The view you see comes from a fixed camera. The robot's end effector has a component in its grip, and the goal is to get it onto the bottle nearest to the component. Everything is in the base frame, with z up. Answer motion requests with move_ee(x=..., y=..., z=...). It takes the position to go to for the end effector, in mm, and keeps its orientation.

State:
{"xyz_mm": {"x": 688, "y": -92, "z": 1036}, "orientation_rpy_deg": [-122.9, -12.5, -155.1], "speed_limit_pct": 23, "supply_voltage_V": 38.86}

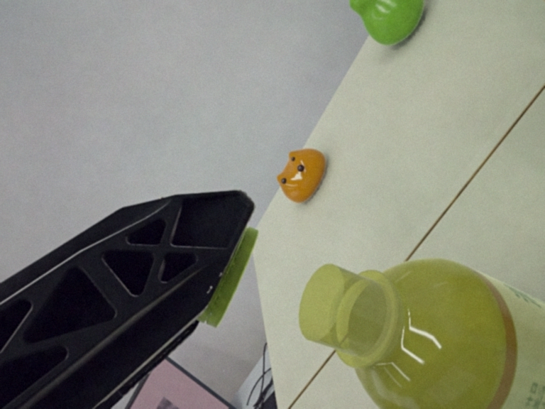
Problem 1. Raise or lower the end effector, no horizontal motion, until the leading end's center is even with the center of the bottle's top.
move_ee(x=688, y=-92, z=1009)

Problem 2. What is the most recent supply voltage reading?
38.86 V
